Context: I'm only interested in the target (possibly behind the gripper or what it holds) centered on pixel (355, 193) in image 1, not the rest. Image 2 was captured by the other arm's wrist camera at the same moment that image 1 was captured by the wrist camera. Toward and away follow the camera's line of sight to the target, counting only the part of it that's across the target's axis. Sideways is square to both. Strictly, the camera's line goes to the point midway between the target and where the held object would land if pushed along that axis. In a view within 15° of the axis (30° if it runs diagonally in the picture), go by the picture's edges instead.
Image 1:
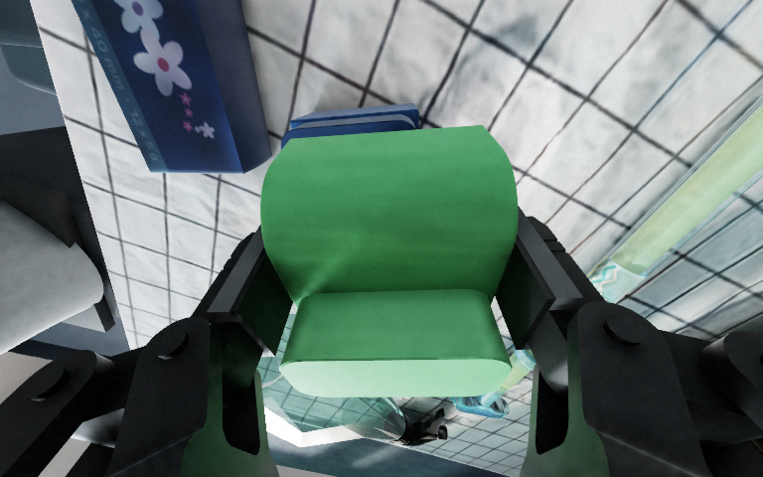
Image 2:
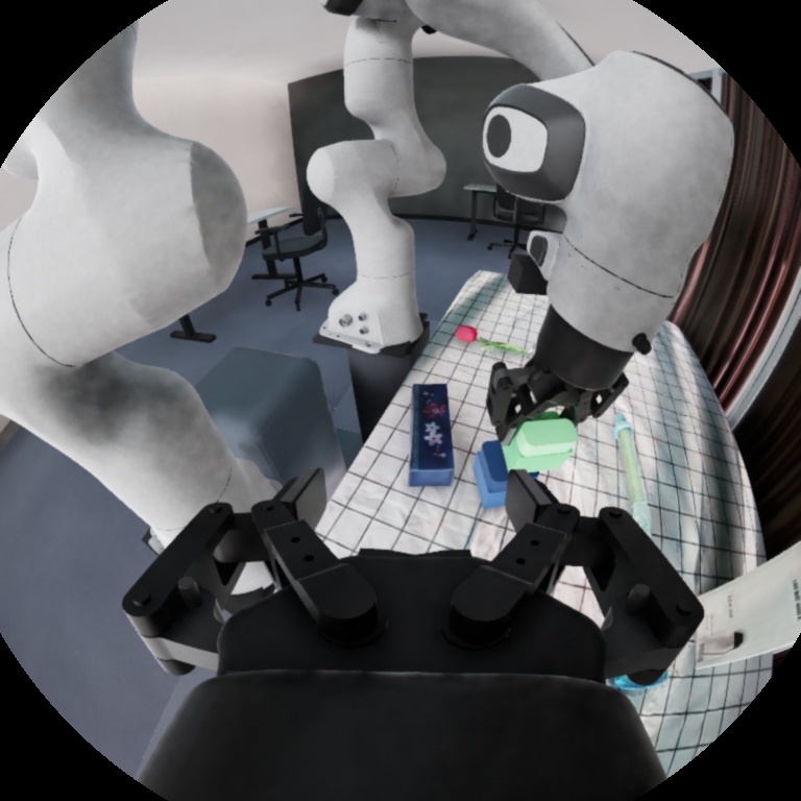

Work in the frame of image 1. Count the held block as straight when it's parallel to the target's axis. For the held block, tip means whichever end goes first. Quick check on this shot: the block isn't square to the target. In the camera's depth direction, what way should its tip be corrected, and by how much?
Away from the camera, 9°
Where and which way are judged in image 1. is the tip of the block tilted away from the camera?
no
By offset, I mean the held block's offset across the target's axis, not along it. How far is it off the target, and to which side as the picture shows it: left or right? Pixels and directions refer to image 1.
16.0 mm to the right
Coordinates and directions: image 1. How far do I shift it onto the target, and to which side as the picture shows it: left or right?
16.0 mm to the left
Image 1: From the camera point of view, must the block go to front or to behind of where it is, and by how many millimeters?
To behind, 4.2 mm
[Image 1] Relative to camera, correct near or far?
Far
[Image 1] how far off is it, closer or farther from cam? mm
closer, 4.2 mm
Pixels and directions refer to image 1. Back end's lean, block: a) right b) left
a
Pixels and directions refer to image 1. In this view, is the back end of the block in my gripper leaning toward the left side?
No
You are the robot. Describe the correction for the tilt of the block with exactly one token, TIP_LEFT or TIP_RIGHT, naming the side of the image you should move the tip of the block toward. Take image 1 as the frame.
TIP_RIGHT
